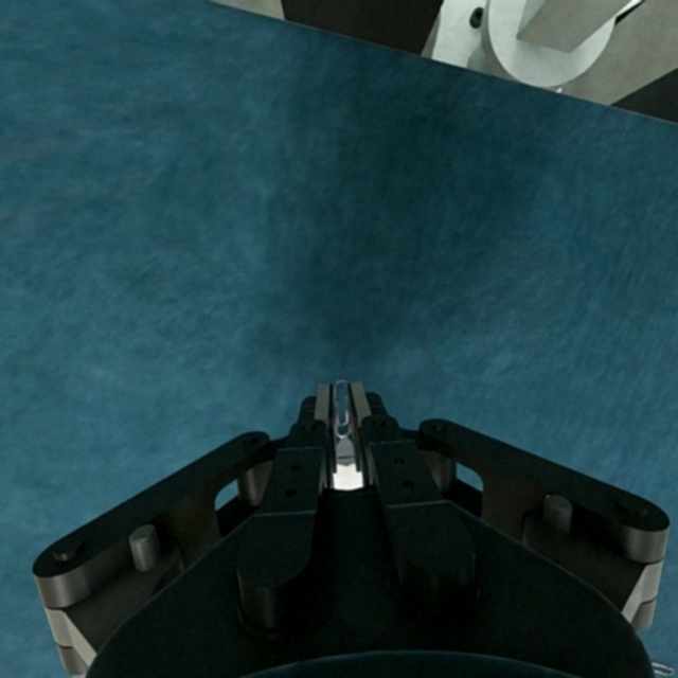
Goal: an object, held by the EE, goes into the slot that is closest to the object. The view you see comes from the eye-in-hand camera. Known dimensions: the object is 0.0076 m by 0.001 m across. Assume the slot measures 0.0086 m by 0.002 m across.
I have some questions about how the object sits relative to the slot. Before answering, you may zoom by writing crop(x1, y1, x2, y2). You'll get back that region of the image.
crop(240, 340, 400, 500)
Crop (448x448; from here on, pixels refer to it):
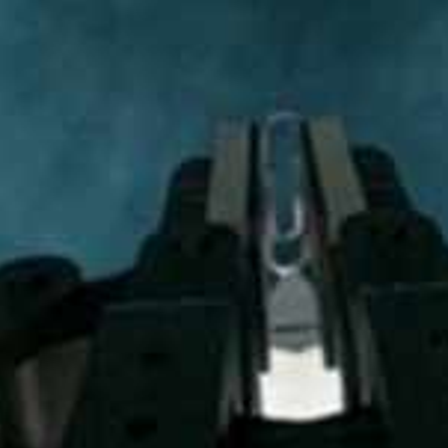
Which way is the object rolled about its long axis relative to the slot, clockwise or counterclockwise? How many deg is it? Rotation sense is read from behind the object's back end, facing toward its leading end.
Unclear from this view: somewhere between 7.0 degrees counterclockwise and 37.0 degrees counterclockwise. I'd look again from closer, or from another side.
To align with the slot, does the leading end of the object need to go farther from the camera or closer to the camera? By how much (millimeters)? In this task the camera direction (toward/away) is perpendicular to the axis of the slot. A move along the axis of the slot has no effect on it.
6.7 mm farther
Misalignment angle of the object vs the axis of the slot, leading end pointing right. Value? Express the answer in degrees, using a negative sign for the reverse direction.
-0.8
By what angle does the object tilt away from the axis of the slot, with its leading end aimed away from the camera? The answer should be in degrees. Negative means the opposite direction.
0.3
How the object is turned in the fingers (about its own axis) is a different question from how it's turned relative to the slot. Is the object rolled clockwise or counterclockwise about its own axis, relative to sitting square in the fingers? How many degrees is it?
Hard to tell from this view: somewhere between 1.0 degrees clockwise and 28.0 degrees counterclockwise. I'd look again from closer, or from another side.
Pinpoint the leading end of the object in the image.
(289, 273)
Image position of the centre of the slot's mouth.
(295, 328)
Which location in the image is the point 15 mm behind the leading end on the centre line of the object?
(283, 192)
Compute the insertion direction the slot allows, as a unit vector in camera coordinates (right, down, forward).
[0.08, 0.97, 0.23]
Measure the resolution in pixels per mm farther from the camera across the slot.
3.2
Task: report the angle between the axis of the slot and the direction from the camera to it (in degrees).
57.5
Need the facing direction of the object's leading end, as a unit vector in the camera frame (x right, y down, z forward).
[0.06, 0.97, 0.24]
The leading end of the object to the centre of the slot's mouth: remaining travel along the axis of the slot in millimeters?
14.8 mm
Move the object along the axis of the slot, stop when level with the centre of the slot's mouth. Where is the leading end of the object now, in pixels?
(295, 350)
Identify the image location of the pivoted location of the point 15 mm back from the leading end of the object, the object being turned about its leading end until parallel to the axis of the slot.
(282, 191)
